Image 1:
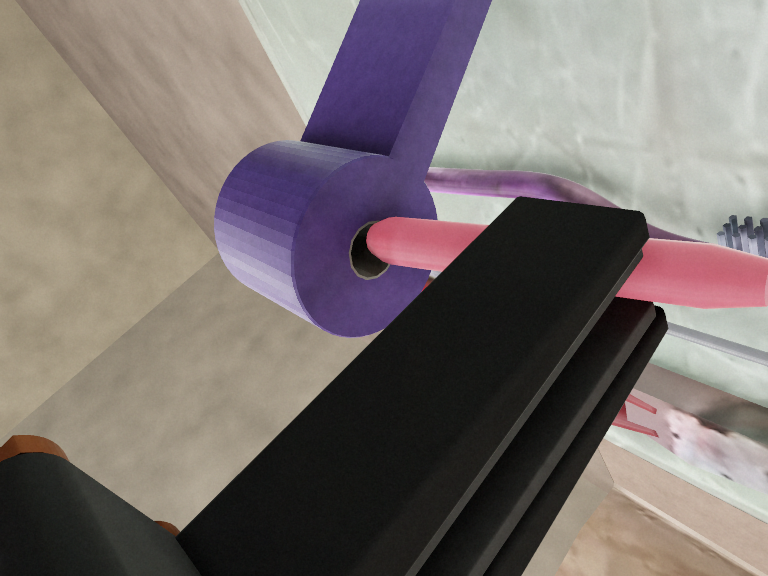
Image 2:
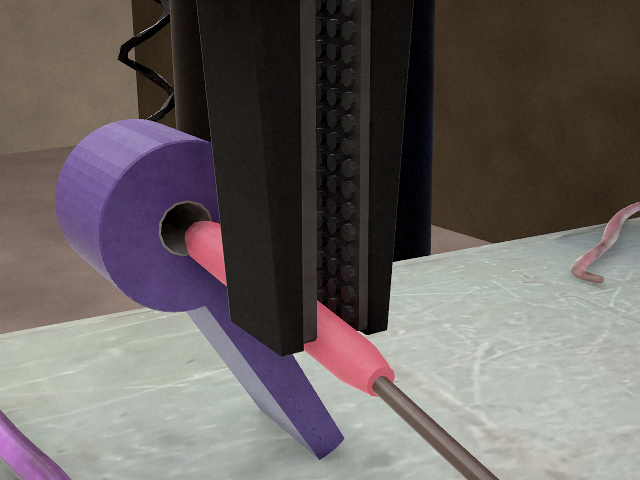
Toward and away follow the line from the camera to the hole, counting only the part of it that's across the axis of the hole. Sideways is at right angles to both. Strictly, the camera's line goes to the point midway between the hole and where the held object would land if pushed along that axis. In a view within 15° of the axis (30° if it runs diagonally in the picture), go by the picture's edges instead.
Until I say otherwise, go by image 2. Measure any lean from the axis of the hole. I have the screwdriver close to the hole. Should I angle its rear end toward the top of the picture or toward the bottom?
Top
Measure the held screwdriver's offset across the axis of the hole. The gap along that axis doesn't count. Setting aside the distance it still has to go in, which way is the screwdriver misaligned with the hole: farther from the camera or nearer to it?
Farther
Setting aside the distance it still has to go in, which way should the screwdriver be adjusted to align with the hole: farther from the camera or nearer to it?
Nearer
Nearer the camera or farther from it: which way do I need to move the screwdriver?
Nearer the camera.
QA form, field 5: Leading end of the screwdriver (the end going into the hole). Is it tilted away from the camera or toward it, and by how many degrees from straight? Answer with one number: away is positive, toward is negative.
-6.4°
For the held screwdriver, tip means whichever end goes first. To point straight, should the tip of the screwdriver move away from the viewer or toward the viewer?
away
